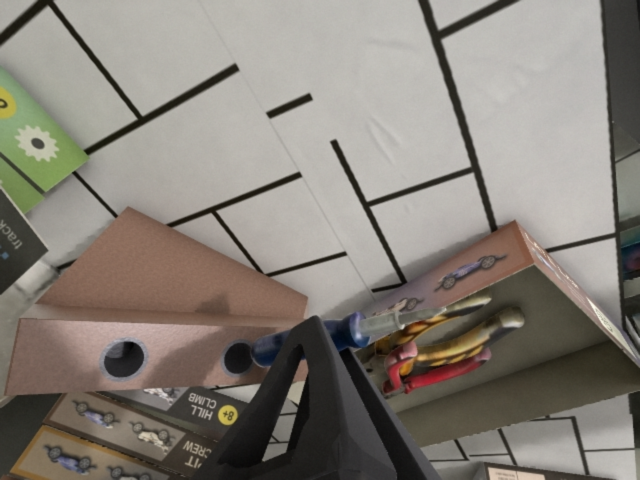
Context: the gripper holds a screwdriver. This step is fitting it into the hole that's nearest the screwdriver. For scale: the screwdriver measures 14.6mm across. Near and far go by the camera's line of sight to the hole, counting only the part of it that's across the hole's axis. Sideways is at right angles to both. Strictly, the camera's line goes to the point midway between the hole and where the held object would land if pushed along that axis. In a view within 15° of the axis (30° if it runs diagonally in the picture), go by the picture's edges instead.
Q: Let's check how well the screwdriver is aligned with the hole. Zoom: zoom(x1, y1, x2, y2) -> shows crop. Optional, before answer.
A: zoom(190, 290, 290, 390)
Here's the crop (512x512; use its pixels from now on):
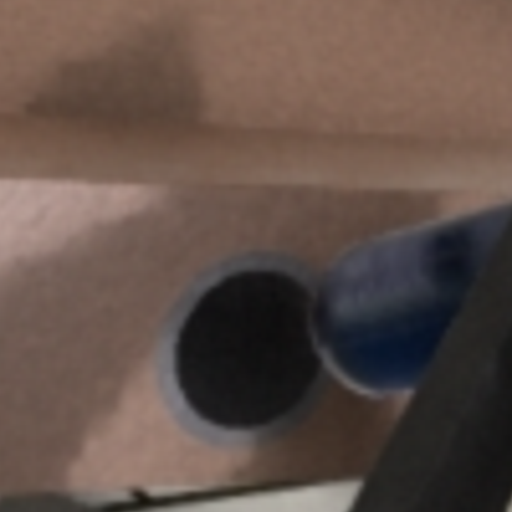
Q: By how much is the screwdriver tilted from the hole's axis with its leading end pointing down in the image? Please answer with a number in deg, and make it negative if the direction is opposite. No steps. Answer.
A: 24
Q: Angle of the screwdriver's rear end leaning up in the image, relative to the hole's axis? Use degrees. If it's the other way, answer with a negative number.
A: 24
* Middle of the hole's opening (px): [251, 349]
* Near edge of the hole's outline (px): [188, 313]
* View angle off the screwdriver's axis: 39°
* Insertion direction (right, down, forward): [-0.53, 0.04, 0.85]
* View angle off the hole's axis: 25°
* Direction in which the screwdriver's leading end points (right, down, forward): [-0.73, 0.33, 0.60]
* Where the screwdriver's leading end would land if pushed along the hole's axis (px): [288, 292]
